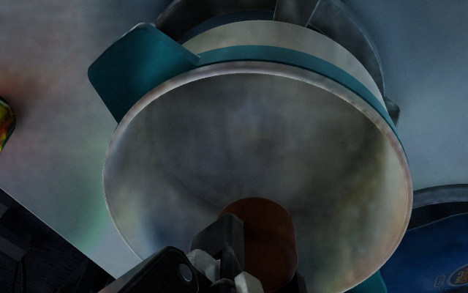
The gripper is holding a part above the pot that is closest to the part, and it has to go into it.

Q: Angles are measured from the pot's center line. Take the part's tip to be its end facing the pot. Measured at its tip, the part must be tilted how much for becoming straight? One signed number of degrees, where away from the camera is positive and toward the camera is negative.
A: -3°
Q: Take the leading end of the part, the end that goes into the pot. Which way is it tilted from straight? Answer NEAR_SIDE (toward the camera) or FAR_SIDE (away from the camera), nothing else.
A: FAR_SIDE
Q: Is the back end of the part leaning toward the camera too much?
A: Yes
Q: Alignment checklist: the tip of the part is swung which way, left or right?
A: left
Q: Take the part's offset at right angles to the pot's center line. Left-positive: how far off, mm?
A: -1 mm
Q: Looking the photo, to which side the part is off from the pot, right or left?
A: Right
